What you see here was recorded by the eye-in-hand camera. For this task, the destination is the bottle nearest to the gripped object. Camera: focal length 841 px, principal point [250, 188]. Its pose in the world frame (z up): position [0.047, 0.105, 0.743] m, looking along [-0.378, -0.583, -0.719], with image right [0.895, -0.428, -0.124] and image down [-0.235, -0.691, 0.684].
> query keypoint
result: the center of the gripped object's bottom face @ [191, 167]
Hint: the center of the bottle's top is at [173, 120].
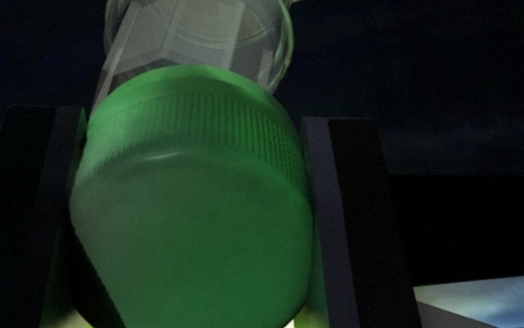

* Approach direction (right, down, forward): [0.12, -0.68, 0.72]
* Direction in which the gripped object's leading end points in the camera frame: [-0.05, -0.52, 0.85]
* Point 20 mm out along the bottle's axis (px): [136, 242]
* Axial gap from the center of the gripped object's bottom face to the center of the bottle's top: 8.2 mm
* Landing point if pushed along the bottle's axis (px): [203, 121]

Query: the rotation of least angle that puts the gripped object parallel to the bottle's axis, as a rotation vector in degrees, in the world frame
[7, -14, 0]

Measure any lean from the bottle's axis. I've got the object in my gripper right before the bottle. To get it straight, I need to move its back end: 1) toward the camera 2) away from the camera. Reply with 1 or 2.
2

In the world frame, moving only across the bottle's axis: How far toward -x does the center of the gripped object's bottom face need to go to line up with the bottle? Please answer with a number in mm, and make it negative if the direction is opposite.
3.4

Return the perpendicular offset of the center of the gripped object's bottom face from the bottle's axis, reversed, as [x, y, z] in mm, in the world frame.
[-3.4, 1.4, 0.0]

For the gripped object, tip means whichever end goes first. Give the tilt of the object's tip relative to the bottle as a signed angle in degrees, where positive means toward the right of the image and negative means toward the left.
-6°

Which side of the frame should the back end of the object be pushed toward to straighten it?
Left

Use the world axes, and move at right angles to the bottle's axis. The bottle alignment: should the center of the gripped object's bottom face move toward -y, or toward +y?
+y

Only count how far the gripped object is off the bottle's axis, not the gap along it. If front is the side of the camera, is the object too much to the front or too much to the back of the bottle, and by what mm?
Too much to the front, 1.2 mm.
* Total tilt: 15°
